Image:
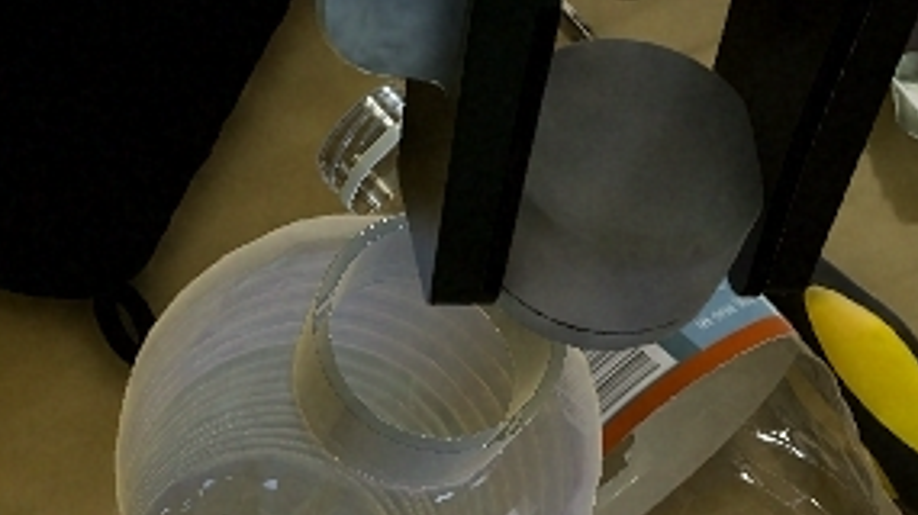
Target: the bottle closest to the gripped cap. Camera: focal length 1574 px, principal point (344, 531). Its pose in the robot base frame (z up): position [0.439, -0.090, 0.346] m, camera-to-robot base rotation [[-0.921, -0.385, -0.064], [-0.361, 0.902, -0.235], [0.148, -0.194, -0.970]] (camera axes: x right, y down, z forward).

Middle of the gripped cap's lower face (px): (592, 238)
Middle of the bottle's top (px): (443, 328)
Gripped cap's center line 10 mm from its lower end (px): (618, 179)
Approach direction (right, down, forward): [-0.15, 0.19, 0.97]
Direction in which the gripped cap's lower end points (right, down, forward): [-0.10, 0.38, 0.92]
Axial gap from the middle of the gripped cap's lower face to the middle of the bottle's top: 4 mm
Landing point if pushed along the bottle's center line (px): (582, 250)
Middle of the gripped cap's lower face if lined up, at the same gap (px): (450, 316)
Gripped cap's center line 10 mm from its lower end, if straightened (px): (624, 198)

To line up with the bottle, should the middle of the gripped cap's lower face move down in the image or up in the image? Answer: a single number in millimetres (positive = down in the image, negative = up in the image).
9

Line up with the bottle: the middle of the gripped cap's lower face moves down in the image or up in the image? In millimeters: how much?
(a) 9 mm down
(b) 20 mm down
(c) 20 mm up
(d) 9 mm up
a

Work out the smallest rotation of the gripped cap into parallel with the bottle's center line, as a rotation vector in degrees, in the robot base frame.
[-9, -7, 0]

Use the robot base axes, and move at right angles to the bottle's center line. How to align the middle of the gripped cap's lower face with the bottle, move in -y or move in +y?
+y

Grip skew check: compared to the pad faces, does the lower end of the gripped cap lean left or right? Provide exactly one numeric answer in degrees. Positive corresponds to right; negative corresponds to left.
-1

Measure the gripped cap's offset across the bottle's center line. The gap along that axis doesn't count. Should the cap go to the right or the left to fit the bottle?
It should go to the left.

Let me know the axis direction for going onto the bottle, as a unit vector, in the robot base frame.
[0.00, 0.00, -1.00]

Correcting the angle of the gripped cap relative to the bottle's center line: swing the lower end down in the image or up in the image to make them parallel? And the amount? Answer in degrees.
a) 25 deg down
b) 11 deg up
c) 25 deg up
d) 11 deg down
b

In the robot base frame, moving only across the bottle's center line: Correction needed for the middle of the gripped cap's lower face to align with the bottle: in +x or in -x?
+x
